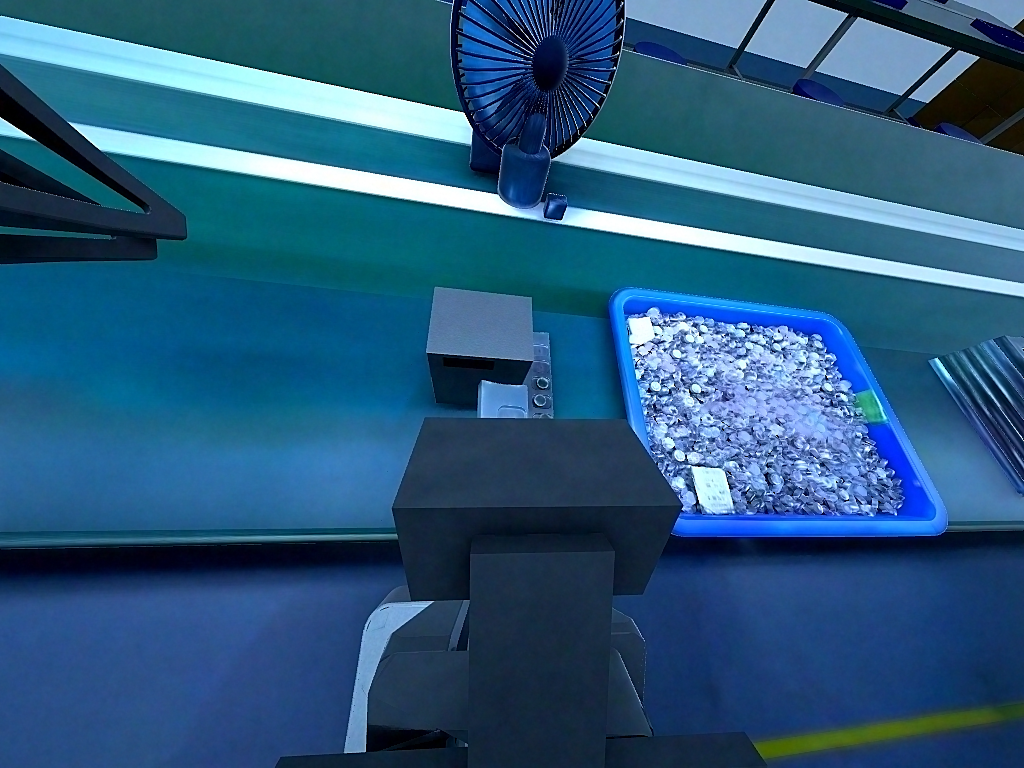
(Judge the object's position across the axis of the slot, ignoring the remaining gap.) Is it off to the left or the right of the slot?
right

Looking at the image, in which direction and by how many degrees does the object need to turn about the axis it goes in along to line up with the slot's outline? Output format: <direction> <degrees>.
counterclockwise 9
